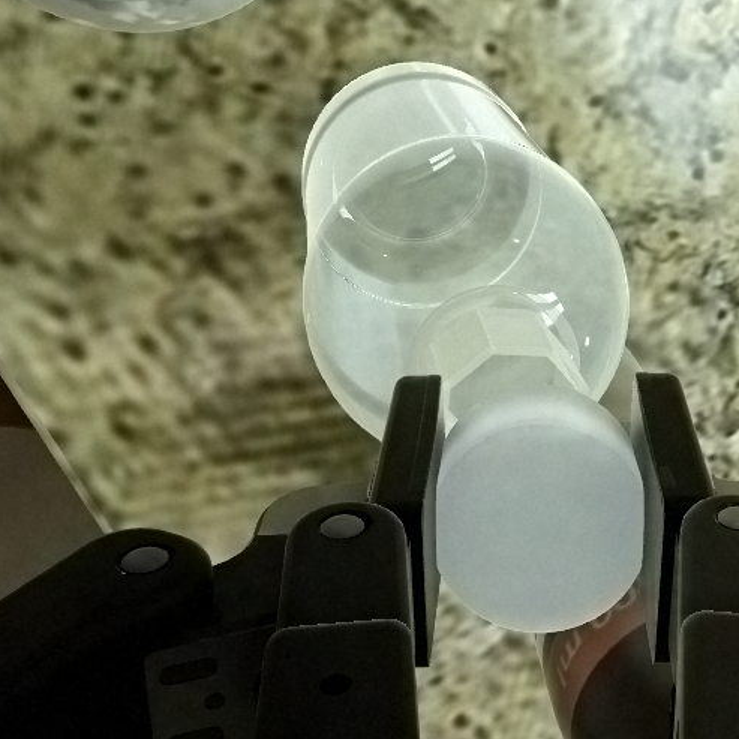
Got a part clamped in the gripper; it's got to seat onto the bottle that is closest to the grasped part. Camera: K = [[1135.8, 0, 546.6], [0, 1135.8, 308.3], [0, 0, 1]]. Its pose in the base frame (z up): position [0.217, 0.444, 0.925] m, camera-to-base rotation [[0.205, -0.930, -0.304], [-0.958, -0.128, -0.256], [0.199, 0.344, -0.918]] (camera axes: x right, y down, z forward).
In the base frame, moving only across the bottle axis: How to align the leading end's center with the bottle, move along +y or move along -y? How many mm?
+y, 2.9 mm
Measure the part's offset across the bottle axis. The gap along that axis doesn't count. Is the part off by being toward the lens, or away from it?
Away from the lens, 6.3 mm.
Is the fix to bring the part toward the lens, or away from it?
Toward the lens, 6.3 mm.
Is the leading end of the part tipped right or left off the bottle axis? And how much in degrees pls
Right, 6°
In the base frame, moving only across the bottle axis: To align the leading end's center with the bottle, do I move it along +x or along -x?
+x
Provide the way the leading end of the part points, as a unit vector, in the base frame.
[-0.14, -0.20, -0.97]
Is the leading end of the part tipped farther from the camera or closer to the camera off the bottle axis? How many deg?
Farther, 13°
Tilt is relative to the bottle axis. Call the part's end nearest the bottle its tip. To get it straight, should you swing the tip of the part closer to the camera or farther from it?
closer
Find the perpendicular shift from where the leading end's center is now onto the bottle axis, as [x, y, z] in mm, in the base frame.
[5.6, 2.9, 0.0]
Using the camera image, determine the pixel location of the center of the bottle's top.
x=513, y=416
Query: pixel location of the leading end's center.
x=537, y=483
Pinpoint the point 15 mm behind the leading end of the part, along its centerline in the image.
x=539, y=521
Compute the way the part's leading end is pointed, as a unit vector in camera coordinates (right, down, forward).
[-0.03, -0.18, 0.98]
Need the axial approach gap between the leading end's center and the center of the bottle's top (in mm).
9.6 mm
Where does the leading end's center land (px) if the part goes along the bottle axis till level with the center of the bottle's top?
x=525, y=452
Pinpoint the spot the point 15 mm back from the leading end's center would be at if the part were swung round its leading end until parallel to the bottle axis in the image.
x=559, y=539
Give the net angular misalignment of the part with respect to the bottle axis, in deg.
14°
